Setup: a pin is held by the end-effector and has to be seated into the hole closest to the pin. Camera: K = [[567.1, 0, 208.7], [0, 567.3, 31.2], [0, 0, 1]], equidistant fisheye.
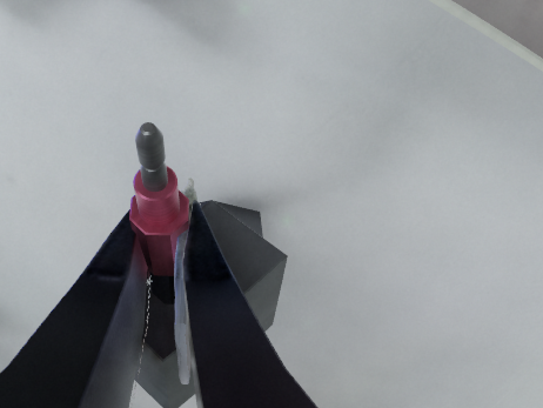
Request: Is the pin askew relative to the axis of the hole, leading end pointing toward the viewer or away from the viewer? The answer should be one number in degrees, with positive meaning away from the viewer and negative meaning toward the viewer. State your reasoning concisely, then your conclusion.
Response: Leading end at [165, 253]
30 mm back along its center line: [154, 176]
If it were straight, that would be at [159, 147]
The difference has a component of 26.3 px toward the viewer
At about 4.51 px/mm, that's 26.3 / 4.51 = 5.8 mm
Its back end leans asin(5.8 / 30) = 11° that way, so its leading end points away from the viewer
Final answer: +11
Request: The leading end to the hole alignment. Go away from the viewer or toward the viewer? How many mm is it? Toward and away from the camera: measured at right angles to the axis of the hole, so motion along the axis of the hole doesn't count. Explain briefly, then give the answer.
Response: Leading end at [165, 253], hole at [178, 278]
Gap along the axis ≈ 6.0 mm
Pushed straight in, it lands at [167, 269]
Its miss has a component of 9.8 px away from the viewer
Scale that way ≈ 3.99 px/mm
Offset = 9.8 / 3.99 = 2.5 mm
Final answer: toward, 2.5 mm
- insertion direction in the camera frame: [-0.02, 0.84, 0.54]
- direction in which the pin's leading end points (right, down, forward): [0.00, 0.72, 0.70]
